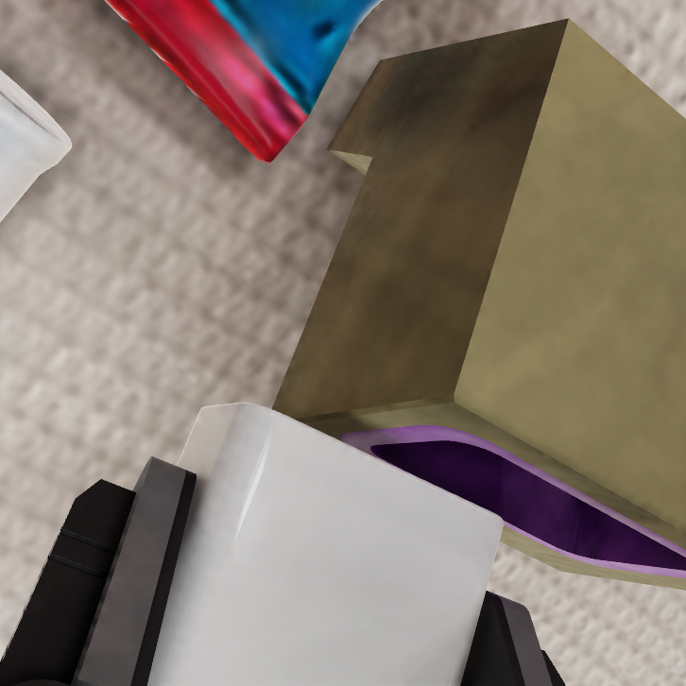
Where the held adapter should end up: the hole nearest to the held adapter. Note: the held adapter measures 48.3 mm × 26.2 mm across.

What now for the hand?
Swing the held adapter's rear end 3° closer to the camera, pivoting on its leading end. Move the held adapter 0.0285 m right and 0.0035 m farther from the camera. Then guide it straight in.

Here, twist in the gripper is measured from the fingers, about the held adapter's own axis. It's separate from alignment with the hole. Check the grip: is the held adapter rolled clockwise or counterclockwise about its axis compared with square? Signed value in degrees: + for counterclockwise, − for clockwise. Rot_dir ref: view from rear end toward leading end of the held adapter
-9

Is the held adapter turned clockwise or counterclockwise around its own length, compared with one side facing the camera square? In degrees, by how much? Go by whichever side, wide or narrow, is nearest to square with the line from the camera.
Clockwise, 28°
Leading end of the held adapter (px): (352, 463)
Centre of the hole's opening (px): (531, 508)
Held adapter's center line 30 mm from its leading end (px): (286, 656)
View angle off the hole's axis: 77°
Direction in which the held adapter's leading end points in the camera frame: [0.34, -0.89, 0.31]
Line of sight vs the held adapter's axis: 81°
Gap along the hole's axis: 0.0030 m
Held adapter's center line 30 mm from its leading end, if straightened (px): (285, 657)
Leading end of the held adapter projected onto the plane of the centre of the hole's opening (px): (358, 445)
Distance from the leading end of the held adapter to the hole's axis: 0.0287 m
